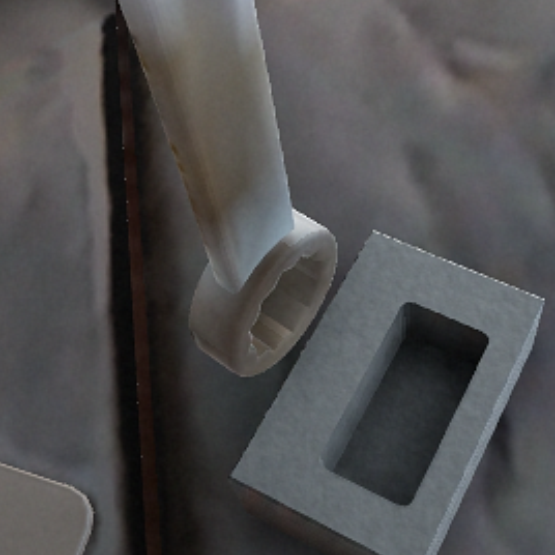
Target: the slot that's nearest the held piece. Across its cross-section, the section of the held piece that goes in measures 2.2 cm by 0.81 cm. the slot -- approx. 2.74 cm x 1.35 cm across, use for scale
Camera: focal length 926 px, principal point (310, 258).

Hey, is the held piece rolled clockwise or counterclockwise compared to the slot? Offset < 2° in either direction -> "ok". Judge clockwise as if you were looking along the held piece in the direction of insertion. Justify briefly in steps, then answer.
Across its lower end, its midline runs from (250, 358) to (298, 302)
Matched to the slot, that would run from (255, 361) to (293, 299)
So it's rolled about 9° clockwise
So: Clockwise
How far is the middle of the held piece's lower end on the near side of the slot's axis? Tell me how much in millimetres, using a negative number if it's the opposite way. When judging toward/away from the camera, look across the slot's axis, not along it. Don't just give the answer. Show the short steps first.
Lower end at (274, 330), slot at (406, 398)
Gap along the axis ≈ 1.9 mm
Pushed straight in, it lands at (276, 335)
Its miss has a component of 82.0 px to the far side
Scale that way ≈ 6.57 px/mm
Offset = 82.0 / 6.57 = 12.5 mm
So: -12.5
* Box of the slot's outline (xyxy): [315, 298, 492, 510]
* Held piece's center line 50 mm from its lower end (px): (205, 98)
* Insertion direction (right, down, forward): [0.09, 0.50, 0.86]
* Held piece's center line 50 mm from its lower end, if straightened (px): (208, 100)
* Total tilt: 1°
